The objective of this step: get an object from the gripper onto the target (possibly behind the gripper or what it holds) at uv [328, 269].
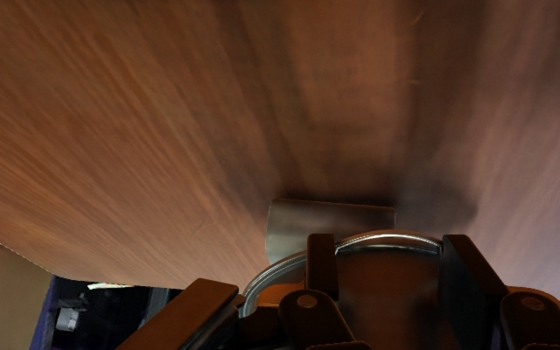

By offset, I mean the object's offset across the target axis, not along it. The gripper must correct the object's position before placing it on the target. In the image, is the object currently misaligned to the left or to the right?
To the right

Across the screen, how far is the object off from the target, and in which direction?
16 mm to the right

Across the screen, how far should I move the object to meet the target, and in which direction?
16 mm to the left

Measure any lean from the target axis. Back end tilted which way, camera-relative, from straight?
Toward the camera.

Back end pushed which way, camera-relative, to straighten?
Away from the camera.

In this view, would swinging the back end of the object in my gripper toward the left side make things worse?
No

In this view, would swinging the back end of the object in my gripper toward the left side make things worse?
No
